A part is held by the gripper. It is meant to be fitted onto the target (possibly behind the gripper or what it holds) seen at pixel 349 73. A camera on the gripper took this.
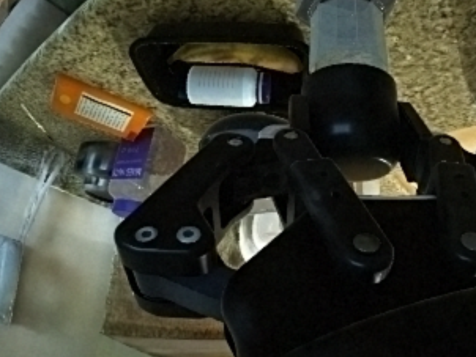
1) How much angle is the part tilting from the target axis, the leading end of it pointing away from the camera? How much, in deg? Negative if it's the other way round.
-3
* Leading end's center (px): x=349, y=90
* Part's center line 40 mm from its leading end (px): x=349, y=168
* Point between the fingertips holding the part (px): x=348, y=115
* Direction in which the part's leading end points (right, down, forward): [0.08, -0.89, 0.44]
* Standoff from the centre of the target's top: 10 mm
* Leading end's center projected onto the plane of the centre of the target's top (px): x=348, y=73
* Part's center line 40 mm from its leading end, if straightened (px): x=349, y=167
